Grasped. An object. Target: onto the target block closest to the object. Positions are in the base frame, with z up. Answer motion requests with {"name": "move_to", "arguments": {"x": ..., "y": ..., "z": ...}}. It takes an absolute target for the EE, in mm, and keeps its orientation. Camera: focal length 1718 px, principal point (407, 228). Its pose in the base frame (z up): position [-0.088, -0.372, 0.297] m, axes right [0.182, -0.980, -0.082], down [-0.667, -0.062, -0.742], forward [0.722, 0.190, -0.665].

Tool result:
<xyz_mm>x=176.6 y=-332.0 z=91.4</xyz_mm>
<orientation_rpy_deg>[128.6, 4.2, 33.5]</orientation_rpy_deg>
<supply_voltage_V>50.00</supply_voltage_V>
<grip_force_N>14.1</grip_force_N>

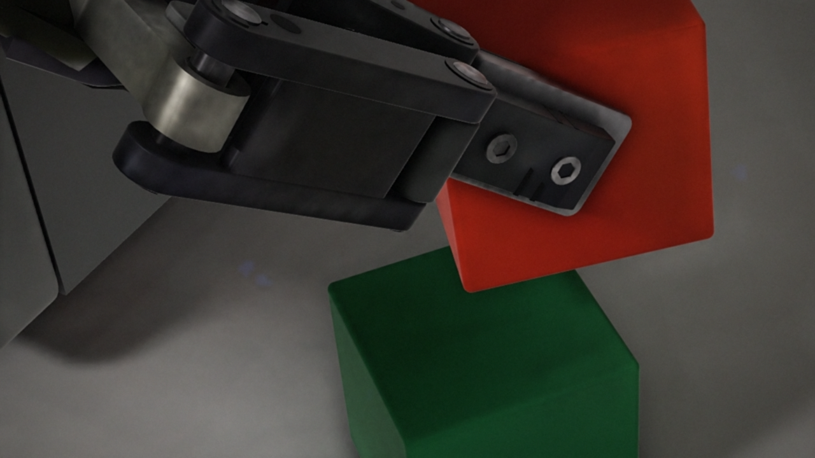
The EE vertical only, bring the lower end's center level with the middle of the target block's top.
{"name": "move_to", "arguments": {"x": 176.6, "y": -332.0, "z": 72.7}}
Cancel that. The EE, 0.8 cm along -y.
{"name": "move_to", "arguments": {"x": 176.6, "y": -340.0, "z": 91.4}}
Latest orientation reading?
[128.6, 4.2, 33.5]
